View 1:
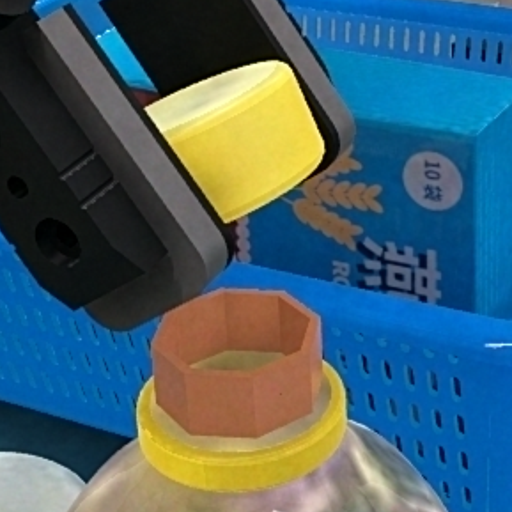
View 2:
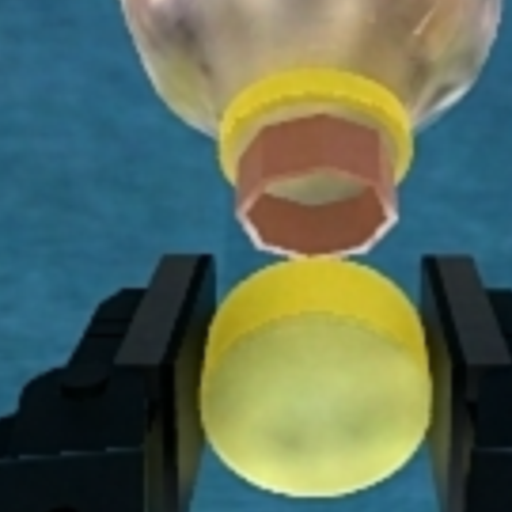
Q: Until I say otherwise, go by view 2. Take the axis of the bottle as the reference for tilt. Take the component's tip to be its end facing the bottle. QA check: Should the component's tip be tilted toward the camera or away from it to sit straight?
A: The tip should be tilted 24° toward the camera.
